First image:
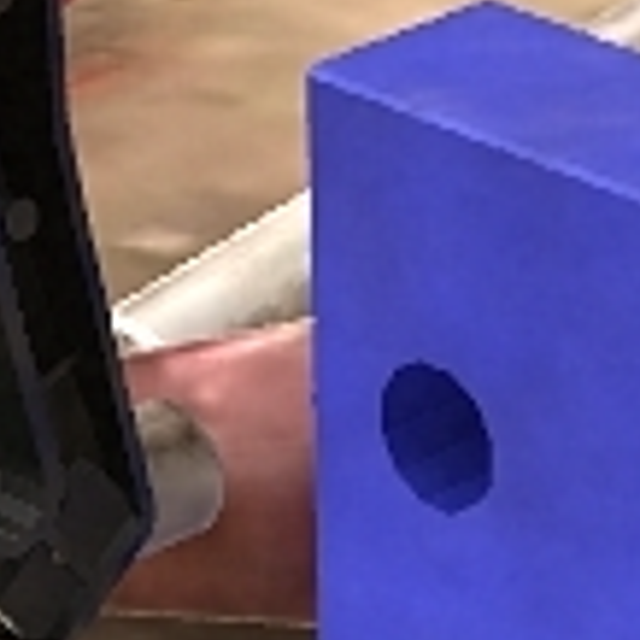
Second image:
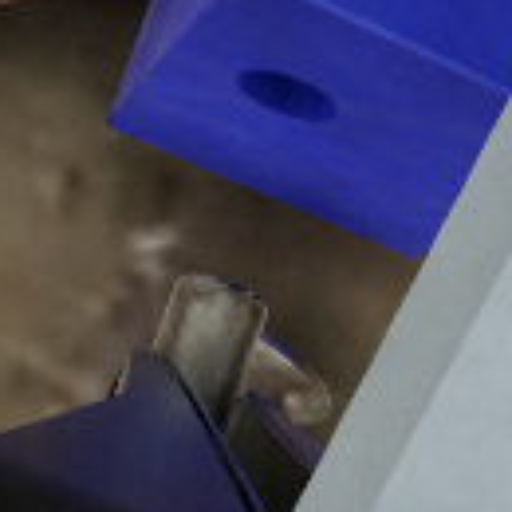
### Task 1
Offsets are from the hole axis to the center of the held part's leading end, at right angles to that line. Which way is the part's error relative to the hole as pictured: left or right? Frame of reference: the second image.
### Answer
Right
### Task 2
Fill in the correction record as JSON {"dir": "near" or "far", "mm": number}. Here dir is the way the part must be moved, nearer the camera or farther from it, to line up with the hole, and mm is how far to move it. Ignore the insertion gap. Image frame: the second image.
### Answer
{"dir": "far", "mm": 6.6}
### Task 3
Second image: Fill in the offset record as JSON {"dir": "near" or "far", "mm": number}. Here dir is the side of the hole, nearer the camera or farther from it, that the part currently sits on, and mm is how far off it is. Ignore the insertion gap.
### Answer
{"dir": "near", "mm": 6.6}
